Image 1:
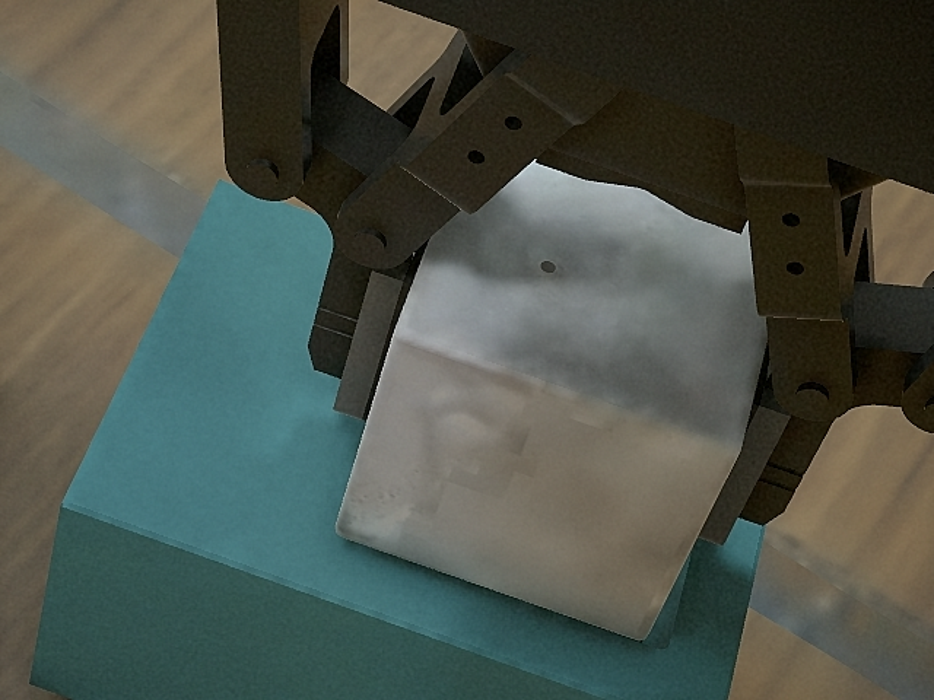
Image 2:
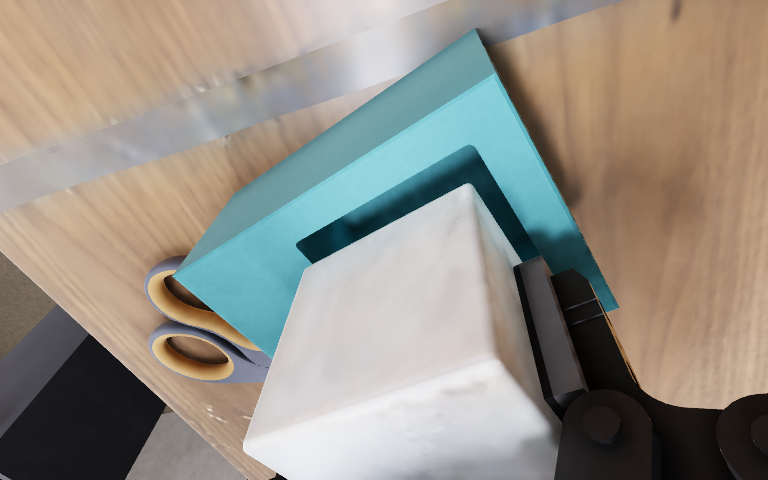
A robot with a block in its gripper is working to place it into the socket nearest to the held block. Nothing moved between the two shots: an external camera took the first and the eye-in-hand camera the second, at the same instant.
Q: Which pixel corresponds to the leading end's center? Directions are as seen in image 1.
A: [526, 469]
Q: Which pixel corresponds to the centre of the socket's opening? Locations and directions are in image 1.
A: [541, 466]
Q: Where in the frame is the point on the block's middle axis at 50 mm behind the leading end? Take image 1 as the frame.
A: [601, 279]
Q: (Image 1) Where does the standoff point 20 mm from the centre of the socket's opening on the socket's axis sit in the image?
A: [571, 393]
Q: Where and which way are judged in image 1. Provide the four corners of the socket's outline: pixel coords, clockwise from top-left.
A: [427, 296], [728, 403], [667, 652], [336, 535]
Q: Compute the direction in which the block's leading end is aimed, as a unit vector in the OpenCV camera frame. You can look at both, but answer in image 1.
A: [-0.21, 0.62, 0.75]
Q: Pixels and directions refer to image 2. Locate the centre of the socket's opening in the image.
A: [430, 270]
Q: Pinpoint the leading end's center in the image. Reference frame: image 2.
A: [431, 291]
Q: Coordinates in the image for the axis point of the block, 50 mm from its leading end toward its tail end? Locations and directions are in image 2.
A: [433, 466]
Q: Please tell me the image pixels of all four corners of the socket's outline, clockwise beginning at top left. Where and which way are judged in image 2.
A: [293, 244], [472, 141], [565, 296], [403, 357]
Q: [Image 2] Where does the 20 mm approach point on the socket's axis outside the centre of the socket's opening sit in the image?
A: [431, 321]
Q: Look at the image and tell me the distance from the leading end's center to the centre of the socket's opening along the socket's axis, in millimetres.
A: 3.2 mm
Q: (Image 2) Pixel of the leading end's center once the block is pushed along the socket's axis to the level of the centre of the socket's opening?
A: [431, 283]
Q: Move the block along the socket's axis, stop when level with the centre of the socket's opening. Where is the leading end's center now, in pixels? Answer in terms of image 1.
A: [522, 480]
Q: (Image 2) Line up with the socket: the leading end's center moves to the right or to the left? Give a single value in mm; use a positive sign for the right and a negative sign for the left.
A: -0.2
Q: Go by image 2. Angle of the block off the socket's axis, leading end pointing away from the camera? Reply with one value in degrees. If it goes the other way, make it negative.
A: -1
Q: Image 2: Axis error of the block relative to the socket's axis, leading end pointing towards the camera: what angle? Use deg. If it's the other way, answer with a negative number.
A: 1
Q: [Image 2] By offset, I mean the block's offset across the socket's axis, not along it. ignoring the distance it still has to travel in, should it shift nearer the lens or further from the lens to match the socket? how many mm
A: nearer the lens, 5.1 mm
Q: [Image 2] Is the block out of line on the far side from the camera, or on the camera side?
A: On the far side from the camera, 5.1 mm.
